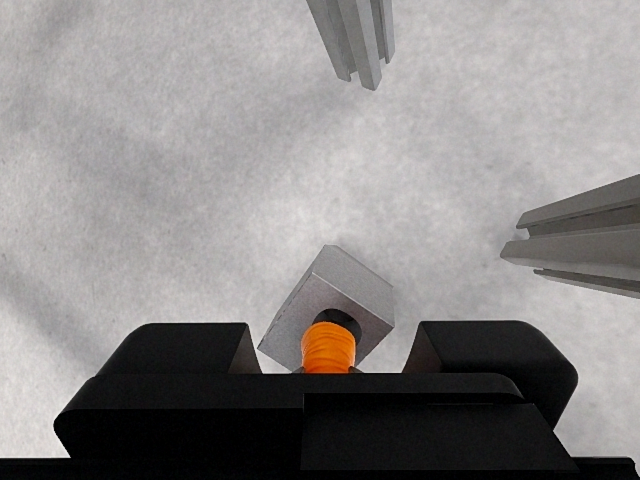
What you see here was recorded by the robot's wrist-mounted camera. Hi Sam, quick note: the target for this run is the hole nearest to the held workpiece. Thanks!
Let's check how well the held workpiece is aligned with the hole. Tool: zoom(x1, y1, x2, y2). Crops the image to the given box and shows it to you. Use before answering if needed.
zoom(260, 280, 380, 400)
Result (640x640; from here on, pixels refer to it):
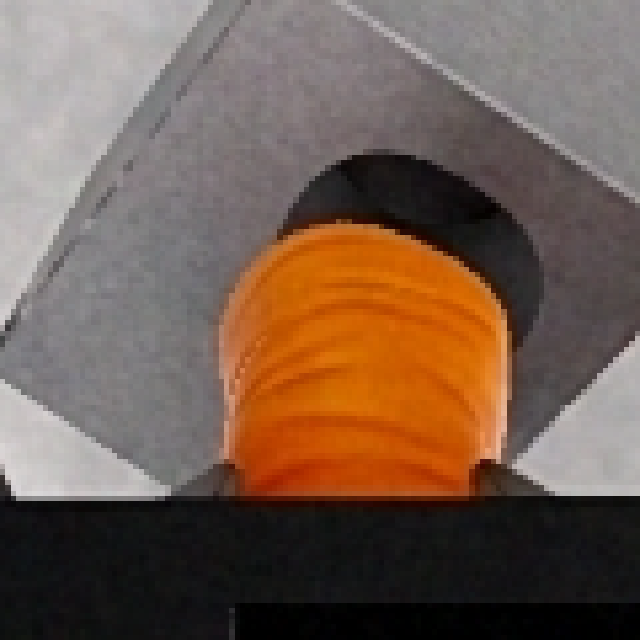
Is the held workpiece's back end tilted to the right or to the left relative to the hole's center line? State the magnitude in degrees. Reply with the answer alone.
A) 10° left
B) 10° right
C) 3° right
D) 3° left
B
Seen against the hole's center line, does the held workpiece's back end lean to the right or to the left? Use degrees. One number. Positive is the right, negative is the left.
10
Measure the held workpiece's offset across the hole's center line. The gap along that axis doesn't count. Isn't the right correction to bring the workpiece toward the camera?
No
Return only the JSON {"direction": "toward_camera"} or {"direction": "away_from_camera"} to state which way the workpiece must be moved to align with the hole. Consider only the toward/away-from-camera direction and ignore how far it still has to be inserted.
{"direction": "away_from_camera"}
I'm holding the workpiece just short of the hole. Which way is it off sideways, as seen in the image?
Left.
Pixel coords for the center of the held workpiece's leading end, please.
[357, 327]
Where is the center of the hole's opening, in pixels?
[399, 275]
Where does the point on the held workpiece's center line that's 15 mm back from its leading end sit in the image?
[356, 438]
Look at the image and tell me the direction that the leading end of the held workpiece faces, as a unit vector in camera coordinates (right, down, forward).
[0.03, -0.44, 0.90]
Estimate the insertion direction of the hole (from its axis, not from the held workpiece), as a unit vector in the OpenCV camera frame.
[0.19, -0.34, 0.92]
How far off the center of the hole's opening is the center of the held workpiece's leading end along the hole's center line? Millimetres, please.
14.9 mm
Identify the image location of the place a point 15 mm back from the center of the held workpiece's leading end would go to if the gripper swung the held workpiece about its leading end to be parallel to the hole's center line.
[332, 425]
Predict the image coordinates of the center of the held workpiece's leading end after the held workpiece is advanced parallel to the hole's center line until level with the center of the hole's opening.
[378, 245]
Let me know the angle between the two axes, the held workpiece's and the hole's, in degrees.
11
